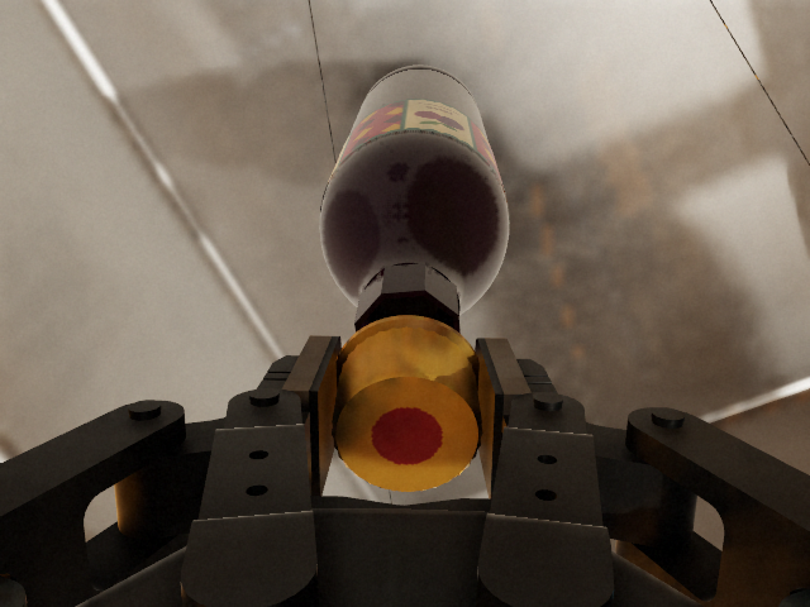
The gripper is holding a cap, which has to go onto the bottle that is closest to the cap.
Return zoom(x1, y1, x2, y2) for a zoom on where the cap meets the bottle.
zoom(270, 240, 530, 500)
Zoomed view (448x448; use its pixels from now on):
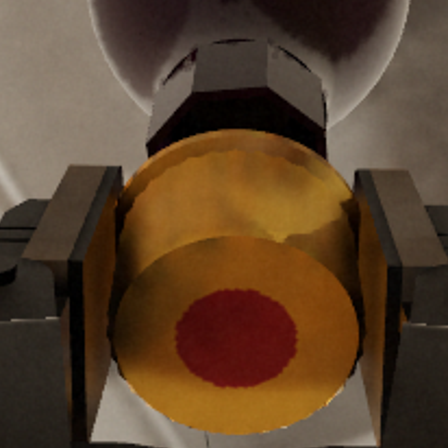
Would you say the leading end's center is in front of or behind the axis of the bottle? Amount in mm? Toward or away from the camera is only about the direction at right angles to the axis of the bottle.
behind, 3.7 mm
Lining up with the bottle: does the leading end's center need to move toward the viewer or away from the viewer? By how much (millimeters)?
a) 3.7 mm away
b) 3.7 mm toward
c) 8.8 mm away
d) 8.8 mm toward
b
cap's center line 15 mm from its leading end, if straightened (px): [233, 312]
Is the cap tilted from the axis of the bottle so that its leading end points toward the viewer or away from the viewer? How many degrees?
toward, 1 degree
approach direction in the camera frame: [0.03, -0.44, 0.90]
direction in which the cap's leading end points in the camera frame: [0.01, -0.45, 0.89]
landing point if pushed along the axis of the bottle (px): [239, 192]
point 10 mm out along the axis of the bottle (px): [237, 207]
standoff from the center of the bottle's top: 12.7 mm
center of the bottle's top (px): [239, 169]
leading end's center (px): [236, 243]
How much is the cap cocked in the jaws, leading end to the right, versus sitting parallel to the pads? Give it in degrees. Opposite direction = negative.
-1
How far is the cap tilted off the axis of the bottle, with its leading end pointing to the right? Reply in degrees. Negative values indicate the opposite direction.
-1
